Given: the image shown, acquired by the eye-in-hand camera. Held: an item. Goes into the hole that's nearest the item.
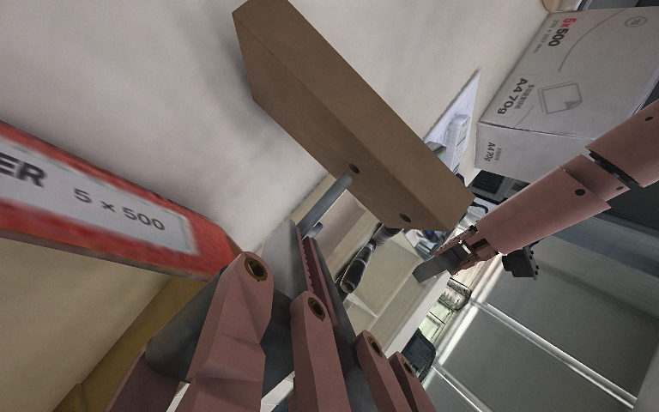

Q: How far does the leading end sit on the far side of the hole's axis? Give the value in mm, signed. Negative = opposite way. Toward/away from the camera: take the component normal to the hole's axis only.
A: -0.3
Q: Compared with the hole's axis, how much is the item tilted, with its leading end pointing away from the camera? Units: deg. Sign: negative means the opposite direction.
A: -5
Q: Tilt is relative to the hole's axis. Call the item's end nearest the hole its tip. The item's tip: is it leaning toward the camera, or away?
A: toward
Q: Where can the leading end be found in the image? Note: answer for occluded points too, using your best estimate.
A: x=348, y=176
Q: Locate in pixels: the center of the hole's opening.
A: x=354, y=168
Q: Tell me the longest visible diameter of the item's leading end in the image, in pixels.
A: 13
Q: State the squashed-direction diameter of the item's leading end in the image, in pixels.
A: 4
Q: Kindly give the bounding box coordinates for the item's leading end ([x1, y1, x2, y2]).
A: [343, 171, 353, 181]
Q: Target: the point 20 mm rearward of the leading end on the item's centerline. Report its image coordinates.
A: x=325, y=202
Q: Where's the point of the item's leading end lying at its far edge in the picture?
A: x=347, y=177
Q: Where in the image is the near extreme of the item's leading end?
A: x=349, y=175
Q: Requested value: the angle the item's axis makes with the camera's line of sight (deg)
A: 74
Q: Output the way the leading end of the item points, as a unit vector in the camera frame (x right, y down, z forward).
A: [0.66, -0.75, 0.11]
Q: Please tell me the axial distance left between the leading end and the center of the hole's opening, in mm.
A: 6.2
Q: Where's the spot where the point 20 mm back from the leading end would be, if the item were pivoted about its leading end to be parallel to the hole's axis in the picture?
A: x=325, y=201
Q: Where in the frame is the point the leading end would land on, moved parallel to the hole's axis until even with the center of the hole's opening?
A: x=354, y=169
